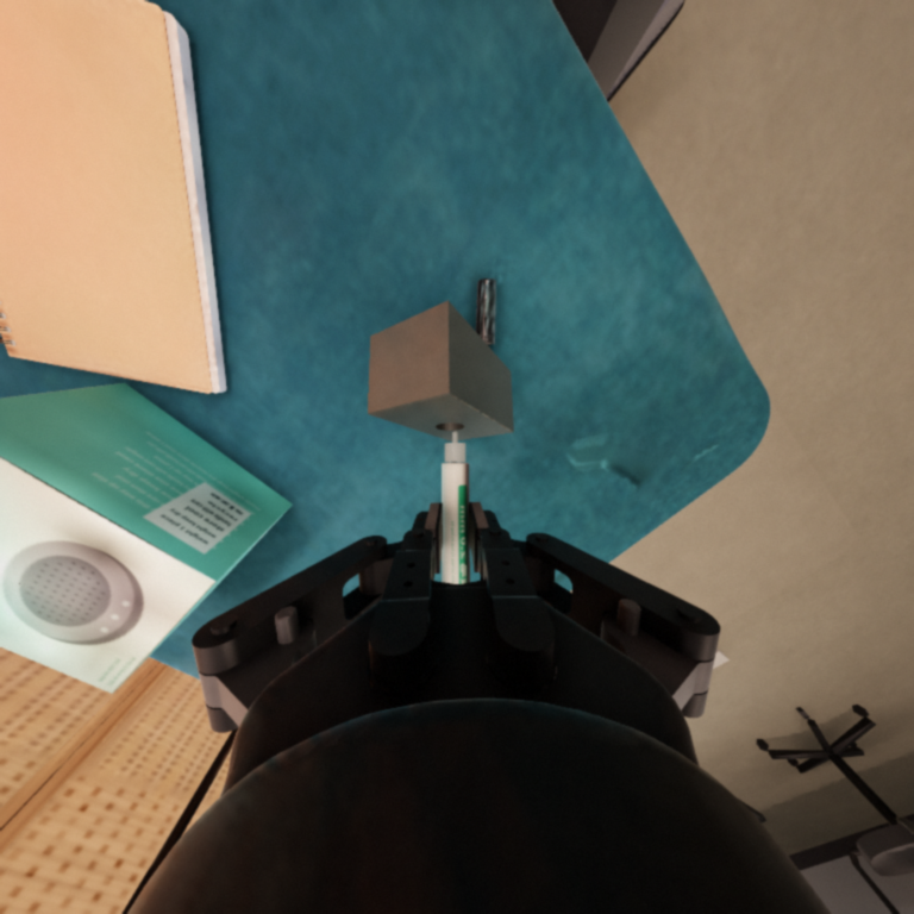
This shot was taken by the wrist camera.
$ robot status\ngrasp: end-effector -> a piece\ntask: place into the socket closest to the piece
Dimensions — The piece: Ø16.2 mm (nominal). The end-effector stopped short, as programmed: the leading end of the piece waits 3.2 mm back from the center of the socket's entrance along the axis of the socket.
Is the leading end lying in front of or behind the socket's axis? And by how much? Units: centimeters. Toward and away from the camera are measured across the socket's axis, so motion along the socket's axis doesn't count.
Unclear from this view: probably between 1.00 cm in front and 0.20 cm behind. A closer look or another angle would help.
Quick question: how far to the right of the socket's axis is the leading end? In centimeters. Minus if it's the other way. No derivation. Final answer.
0.29
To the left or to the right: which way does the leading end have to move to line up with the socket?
Left
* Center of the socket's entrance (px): (450, 426)
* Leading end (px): (455, 431)
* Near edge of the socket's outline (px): (449, 422)
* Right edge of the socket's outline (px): (464, 426)
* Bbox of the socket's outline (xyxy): [435, 422, 464, 430]
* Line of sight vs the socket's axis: 74.7°
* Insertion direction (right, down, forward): [-0.02, -0.99, 0.16]
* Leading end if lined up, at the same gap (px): (450, 432)
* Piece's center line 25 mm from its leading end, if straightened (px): (455, 473)
